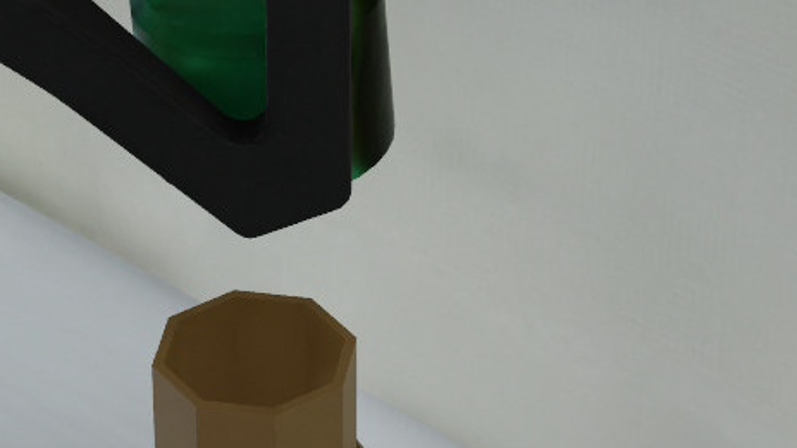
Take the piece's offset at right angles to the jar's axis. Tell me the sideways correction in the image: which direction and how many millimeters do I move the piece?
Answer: Left, 2.9 mm
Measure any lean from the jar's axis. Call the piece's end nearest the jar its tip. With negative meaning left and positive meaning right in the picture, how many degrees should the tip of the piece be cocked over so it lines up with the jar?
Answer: -3°
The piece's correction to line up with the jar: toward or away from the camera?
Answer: Toward
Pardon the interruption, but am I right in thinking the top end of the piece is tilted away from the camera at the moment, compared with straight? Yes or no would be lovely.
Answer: Yes
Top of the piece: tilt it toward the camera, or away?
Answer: Toward
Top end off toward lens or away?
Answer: away
